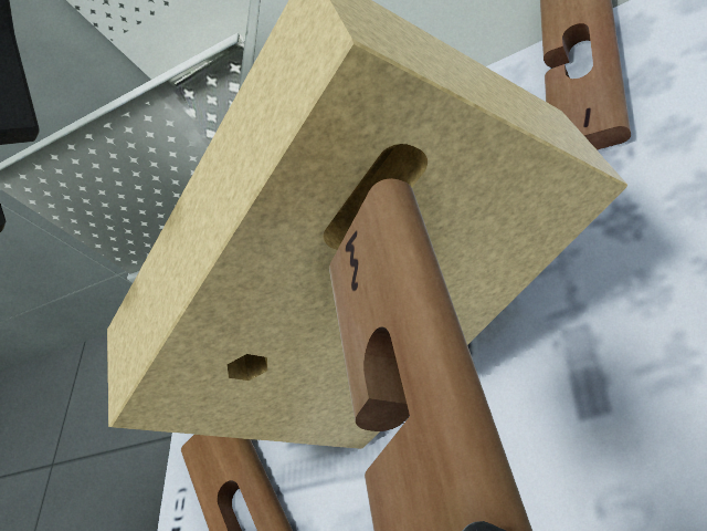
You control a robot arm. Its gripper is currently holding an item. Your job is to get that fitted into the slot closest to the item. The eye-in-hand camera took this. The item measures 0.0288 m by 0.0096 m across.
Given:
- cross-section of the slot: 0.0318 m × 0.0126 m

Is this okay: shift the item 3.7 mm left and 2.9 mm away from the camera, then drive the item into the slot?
No. That move goes the wrong way. Tilt the item's tail end 6° right and 5° away from the camera, pivoting on its leading end. Turn it 9° clockwise, as seen from its tail end. Shift the item 3.7 mm right and 2.9 mm away from the camera. Then push it straight in.
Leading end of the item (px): (369, 233)
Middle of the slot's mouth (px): (374, 201)
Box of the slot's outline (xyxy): [323, 144, 427, 251]
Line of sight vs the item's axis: 42°
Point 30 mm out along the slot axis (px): (418, 297)
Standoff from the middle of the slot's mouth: 11.4 mm
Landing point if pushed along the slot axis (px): (355, 199)
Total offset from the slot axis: 4.7 mm
